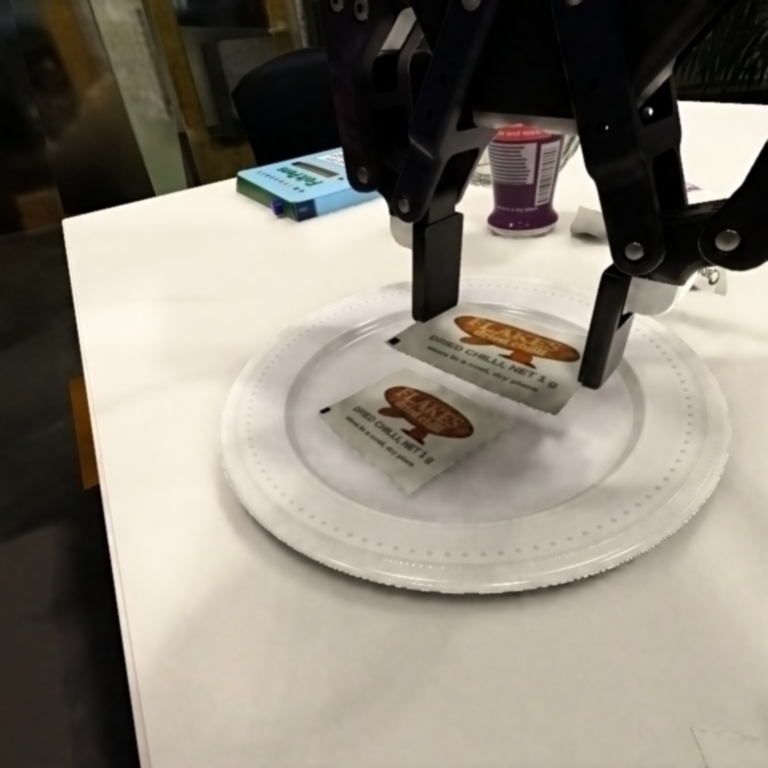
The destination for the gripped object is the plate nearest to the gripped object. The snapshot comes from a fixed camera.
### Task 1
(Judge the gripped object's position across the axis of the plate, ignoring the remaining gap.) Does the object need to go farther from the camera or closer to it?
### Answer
Farther from the camera, by 18.4 mm.

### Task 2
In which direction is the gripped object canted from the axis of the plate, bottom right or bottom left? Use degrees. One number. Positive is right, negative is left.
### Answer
-4.7

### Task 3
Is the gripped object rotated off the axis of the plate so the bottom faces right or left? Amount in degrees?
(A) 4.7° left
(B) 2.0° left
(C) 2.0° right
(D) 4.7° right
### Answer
A

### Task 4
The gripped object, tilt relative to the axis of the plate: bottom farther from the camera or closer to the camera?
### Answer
closer

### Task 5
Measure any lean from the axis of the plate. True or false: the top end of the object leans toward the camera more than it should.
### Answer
False

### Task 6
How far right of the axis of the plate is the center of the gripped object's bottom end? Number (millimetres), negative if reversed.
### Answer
16.4

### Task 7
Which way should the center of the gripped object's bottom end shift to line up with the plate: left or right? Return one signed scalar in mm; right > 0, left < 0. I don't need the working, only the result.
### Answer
-16.4
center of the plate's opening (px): x=454, y=372
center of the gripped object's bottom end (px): x=498, y=350
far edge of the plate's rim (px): x=458, y=278
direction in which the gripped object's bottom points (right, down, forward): [0.03, 0.82, 0.57]
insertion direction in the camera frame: [0.11, 0.80, 0.59]
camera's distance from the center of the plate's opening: 20.4 cm
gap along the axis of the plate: 22.1 mm
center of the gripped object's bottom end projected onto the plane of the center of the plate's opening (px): x=497, y=400
